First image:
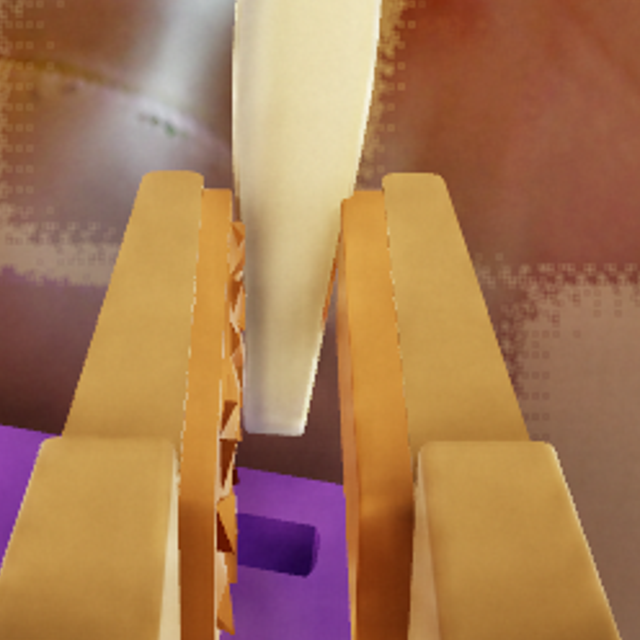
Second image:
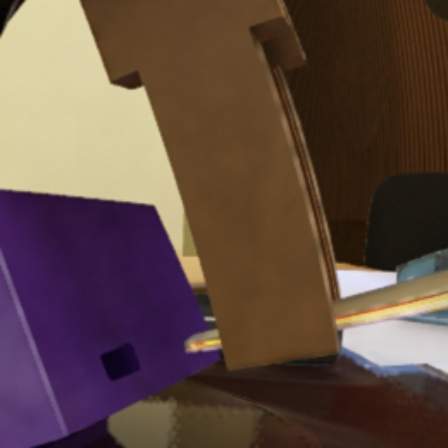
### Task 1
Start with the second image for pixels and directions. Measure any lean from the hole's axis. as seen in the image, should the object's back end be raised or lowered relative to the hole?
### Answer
it should be raised.
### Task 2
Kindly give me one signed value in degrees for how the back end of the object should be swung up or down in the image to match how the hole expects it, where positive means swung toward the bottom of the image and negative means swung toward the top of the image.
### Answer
-11.6°
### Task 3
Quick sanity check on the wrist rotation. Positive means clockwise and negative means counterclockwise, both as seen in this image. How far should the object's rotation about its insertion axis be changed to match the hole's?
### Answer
9.1°
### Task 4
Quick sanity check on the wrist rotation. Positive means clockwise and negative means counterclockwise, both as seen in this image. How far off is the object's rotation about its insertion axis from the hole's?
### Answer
-9.1°
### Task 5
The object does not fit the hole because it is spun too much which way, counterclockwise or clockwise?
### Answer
counterclockwise
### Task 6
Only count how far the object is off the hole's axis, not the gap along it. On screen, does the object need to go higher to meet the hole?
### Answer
Yes
